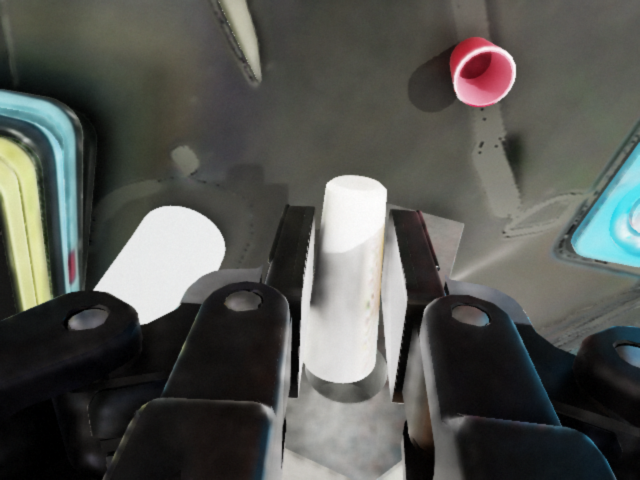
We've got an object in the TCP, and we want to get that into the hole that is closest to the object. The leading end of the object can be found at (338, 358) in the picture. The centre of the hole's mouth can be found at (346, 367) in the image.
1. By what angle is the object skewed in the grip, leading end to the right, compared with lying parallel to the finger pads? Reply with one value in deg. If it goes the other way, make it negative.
-1

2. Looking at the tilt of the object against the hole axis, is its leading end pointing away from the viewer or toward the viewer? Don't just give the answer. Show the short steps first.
If it were straight, the object would be seen about 39° from end-on
It's seen about 51° from end-on
Its rear end leans 51 - 39 = 12° away from the viewer, so its leading end points toward the viewer
So: Toward

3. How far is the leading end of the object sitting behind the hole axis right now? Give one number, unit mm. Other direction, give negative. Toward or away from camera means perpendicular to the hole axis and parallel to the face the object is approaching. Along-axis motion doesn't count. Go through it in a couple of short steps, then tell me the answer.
Leading end at (338, 358), hole at (346, 367)
Gap along the axis ≈ 5.8 mm
Pushed straight in, it lands at (337, 373)
Its miss has a component of 7.5 px toward the viewer
Scale that way ≈ 3.25 px/mm
Offset = 7.5 / 3.25 = 2.3 mm
So: -2.3

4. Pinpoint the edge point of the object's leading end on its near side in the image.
(335, 384)

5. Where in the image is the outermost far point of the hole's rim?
(349, 336)

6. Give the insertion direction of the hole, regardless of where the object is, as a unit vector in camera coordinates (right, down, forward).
[-0.04, 0.80, 0.60]

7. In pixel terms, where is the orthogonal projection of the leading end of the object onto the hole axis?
(348, 352)
